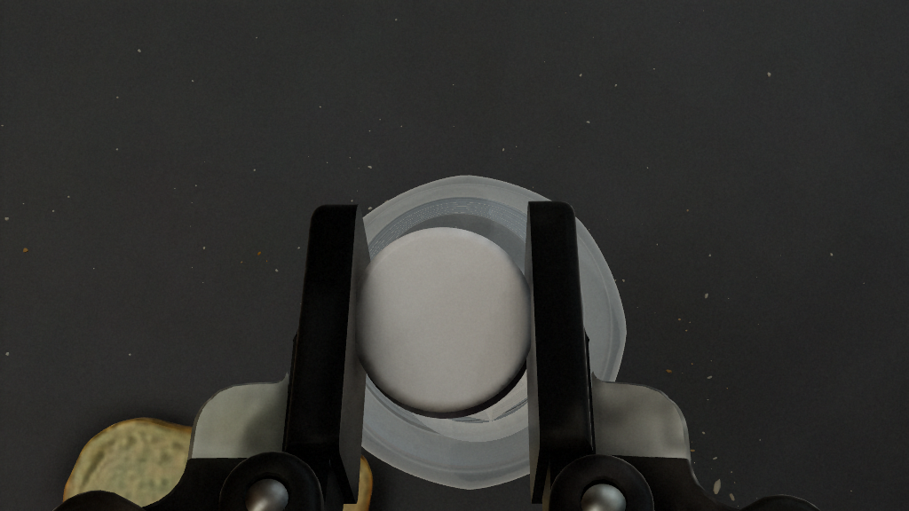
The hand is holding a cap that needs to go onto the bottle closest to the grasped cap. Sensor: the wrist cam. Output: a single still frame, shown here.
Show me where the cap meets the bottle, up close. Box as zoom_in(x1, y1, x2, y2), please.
zoom_in(290, 130, 650, 490)
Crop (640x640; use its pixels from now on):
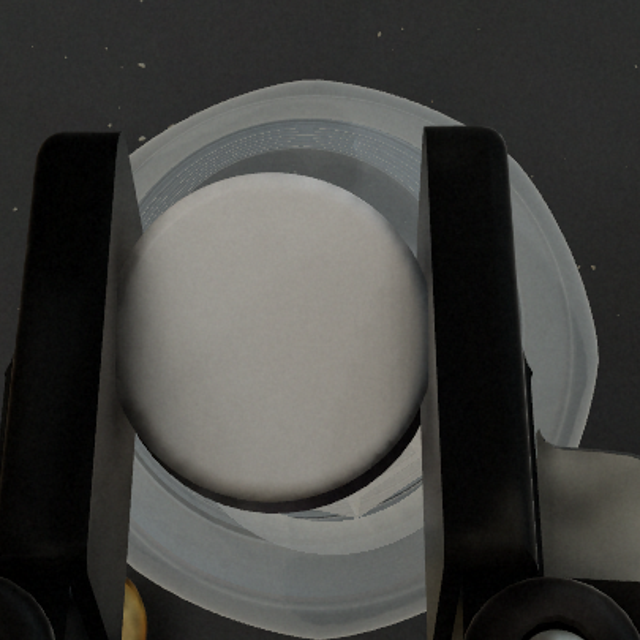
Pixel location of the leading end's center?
(276, 350)
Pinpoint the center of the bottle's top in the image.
(333, 395)
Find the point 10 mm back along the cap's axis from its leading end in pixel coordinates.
(272, 340)
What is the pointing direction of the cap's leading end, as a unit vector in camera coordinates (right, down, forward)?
[0.02, 0.15, 0.99]
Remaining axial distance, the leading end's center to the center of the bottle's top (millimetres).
Hard to tell when looking along the axis: probably 0 to 8 mm. A side view would help.
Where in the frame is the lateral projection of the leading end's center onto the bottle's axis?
(334, 398)
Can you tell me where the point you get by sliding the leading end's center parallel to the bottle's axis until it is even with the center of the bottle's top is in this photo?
(276, 348)
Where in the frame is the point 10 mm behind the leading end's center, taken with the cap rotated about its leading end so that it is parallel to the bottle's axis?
(276, 358)
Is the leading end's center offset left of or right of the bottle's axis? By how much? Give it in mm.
5 mm left
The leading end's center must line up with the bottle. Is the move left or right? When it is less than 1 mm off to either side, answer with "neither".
right
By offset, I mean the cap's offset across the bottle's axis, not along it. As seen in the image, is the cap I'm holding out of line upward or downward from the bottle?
upward
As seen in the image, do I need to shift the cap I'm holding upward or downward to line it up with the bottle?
downward
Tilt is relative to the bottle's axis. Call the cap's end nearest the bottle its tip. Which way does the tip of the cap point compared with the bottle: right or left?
Right
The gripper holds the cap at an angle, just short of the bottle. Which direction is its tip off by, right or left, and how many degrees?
Right, 2 degrees
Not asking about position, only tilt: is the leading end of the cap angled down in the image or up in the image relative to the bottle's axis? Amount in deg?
8° down
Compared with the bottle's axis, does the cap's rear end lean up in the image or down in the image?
up
